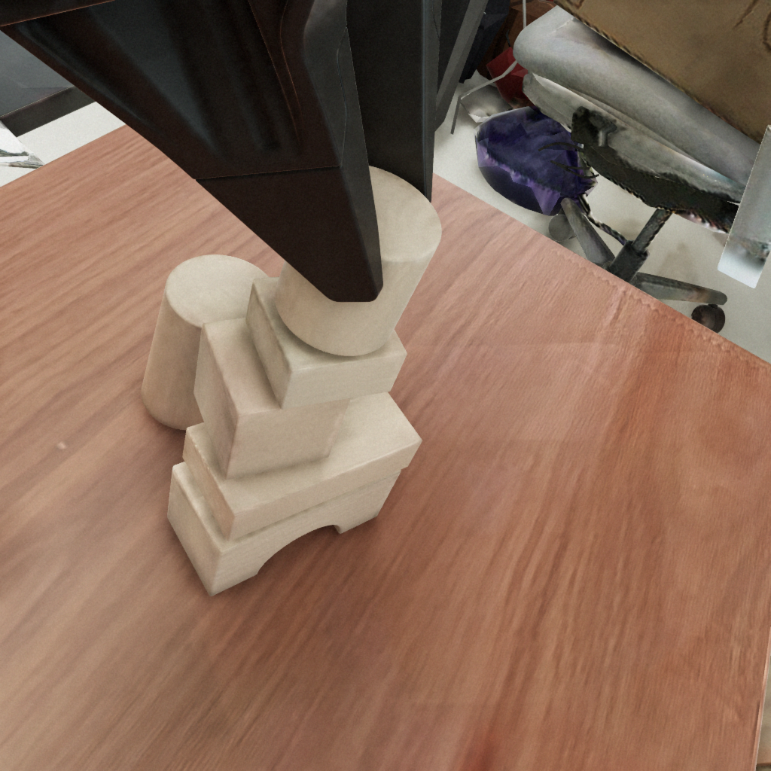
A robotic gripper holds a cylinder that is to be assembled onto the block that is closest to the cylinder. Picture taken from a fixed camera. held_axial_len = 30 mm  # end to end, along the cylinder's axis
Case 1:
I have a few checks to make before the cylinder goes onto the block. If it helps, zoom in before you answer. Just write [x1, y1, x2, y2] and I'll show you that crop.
[190, 140, 500, 450]
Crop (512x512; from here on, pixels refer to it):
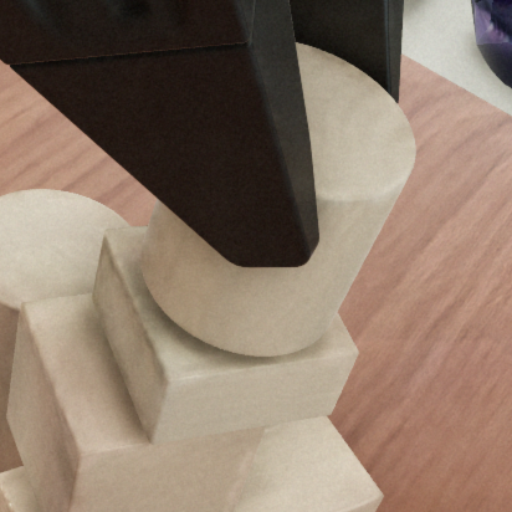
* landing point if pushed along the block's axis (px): (236, 289)
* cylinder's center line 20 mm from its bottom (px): (284, 175)
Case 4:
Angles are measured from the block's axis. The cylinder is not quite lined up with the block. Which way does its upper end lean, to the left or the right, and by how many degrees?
To the right, 4°
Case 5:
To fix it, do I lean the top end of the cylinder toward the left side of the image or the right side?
Left side
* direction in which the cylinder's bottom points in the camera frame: [-0.34, 0.58, 0.74]
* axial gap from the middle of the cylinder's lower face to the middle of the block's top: 2 mm
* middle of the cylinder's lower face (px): (240, 277)
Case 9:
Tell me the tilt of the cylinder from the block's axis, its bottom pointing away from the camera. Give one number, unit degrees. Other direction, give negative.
+1
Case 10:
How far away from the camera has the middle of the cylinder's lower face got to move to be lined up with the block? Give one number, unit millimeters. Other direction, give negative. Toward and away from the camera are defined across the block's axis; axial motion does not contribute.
0
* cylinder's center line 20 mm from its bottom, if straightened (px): (274, 169)
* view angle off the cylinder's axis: 46°
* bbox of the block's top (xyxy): [102, 211, 362, 380]
